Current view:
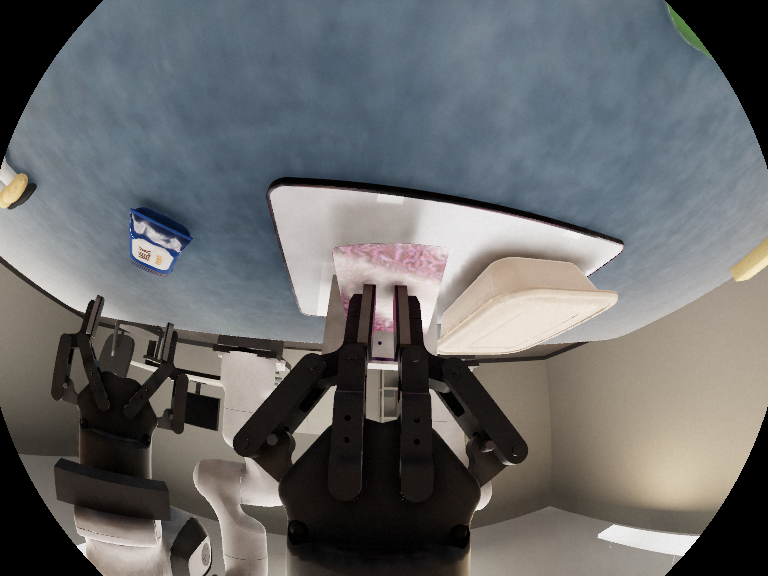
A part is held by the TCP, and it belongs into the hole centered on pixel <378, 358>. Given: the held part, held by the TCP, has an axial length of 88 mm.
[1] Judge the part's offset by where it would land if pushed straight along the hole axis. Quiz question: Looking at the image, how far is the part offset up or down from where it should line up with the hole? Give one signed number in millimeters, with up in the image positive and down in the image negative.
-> +16.1 mm
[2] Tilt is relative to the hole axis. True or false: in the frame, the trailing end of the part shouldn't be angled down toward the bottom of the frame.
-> False
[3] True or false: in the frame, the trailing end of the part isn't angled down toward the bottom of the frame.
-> True
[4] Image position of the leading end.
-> (387, 331)
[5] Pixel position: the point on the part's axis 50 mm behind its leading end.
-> (389, 291)
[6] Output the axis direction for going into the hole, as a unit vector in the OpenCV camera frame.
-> [0.00, 0.43, 0.90]
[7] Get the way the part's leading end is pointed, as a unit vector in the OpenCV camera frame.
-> [-0.01, 0.60, 0.80]
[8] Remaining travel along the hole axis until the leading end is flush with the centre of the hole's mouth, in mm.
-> Hard to tell from nearly end-on: probably 6 to 29 mm. A side view would settle it.
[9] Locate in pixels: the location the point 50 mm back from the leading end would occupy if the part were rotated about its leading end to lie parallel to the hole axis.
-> (388, 306)
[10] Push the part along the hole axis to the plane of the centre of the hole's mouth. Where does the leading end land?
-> (387, 339)
